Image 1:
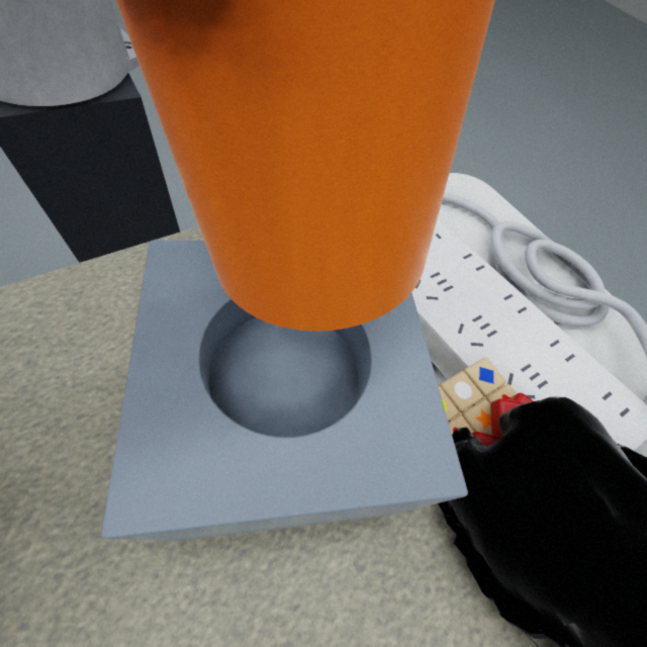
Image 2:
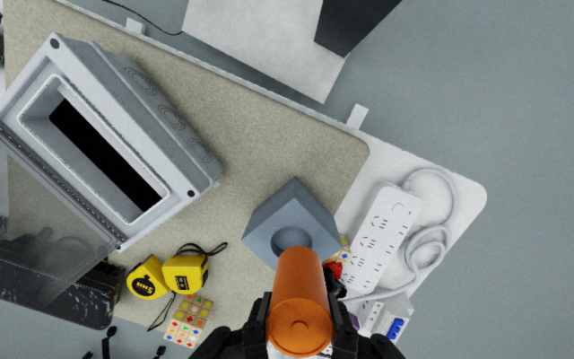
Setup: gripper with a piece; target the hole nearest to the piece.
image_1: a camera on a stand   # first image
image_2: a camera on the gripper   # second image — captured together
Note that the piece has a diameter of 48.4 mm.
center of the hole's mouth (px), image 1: [287, 350]
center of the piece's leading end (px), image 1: [320, 249]
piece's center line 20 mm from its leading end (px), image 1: [316, 169]
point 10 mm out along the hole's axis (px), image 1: [289, 334]
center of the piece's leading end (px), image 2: [299, 266]
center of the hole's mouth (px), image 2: [291, 244]
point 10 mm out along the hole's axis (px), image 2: [291, 249]
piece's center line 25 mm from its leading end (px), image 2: [299, 280]
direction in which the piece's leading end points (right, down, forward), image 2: [0.06, -0.16, 0.99]
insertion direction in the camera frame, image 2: [0.05, -0.34, 0.94]
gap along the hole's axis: 38 mm
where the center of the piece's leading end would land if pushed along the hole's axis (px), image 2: [299, 244]
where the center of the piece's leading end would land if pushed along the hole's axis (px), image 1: [306, 329]
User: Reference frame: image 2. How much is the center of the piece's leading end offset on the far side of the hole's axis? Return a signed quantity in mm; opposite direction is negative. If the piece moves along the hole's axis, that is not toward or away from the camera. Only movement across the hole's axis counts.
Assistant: 0
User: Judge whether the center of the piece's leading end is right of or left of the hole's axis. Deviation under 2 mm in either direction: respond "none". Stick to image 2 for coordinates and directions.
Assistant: right
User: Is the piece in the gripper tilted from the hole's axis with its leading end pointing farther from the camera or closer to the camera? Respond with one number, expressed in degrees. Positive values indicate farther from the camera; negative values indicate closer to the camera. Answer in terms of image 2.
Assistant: +10
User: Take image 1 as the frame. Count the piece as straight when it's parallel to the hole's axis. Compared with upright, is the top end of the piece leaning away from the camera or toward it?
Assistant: away
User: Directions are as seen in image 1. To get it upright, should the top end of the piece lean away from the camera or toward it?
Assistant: toward
